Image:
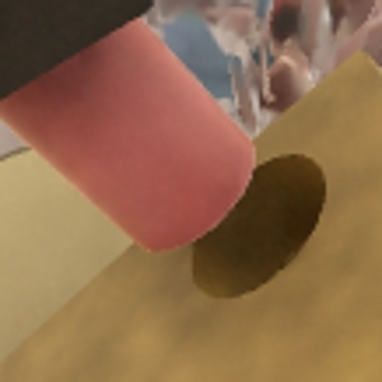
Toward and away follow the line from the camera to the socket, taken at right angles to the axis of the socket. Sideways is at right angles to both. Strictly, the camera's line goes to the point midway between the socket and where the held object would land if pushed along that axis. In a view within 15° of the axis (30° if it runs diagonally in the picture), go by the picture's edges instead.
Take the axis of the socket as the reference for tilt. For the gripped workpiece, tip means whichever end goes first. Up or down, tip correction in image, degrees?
Up 4°

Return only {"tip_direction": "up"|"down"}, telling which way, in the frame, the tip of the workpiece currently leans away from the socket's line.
{"tip_direction": "down"}

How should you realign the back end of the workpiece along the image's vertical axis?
Tilt it down

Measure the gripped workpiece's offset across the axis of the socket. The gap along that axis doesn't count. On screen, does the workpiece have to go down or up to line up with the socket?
Up
